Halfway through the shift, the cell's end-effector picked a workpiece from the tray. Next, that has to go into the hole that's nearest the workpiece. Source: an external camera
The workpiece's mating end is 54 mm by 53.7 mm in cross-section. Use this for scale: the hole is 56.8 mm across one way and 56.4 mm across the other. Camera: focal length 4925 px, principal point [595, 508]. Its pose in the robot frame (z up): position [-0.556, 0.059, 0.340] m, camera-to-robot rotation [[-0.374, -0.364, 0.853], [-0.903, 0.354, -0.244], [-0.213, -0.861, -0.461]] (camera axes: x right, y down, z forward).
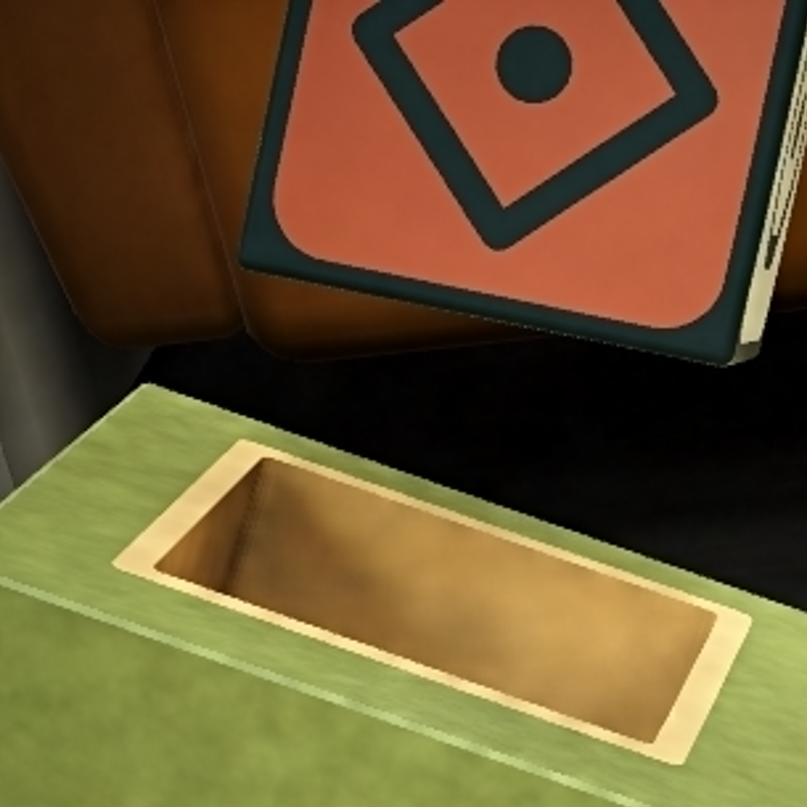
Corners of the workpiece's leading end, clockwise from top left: [232, 267], [306, 269], [758, 361], [732, 369]
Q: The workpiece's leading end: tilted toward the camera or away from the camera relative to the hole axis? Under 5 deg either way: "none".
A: Toward
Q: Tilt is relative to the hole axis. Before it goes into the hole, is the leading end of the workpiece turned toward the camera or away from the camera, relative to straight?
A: toward
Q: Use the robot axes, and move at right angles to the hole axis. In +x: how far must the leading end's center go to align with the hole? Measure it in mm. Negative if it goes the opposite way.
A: -2
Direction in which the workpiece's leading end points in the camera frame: [-0.20, 0.98, 0.06]
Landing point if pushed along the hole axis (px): [422, 583]
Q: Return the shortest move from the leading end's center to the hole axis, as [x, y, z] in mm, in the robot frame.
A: [-1.7, -2.2, -1.4]
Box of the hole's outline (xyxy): [150, 454, 720, 746]
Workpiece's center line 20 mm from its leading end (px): [543, 136]
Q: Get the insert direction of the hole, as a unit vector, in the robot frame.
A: [0.00, 0.53, -0.85]
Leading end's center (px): [507, 316]
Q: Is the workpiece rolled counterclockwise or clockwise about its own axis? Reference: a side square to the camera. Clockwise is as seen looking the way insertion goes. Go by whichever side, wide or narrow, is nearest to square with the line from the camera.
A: Clockwise
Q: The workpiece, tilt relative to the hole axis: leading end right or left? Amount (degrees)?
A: 7 deg right
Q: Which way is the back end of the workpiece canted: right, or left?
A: It's canted left.
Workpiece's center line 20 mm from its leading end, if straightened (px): [562, 145]
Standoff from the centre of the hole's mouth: 32 mm
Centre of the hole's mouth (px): [448, 592]
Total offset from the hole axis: 3 mm
